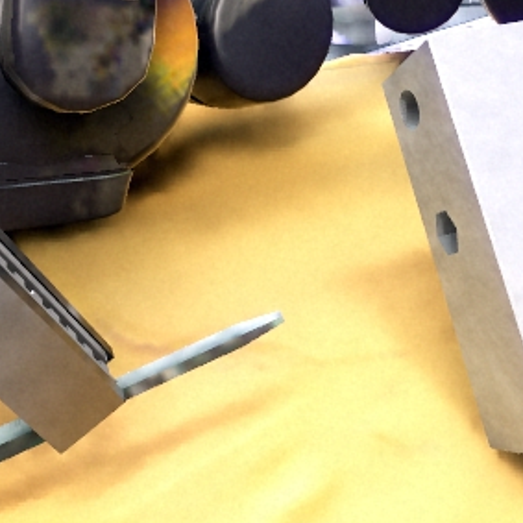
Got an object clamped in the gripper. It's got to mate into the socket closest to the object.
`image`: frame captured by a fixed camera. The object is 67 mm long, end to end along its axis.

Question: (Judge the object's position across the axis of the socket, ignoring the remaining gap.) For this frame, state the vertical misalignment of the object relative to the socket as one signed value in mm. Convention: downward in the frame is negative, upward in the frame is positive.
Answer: -7.2 mm
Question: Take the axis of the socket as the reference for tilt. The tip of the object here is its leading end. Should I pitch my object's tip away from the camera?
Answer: Yes.
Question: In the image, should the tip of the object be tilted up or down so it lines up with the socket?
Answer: down
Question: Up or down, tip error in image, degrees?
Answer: Up 11°
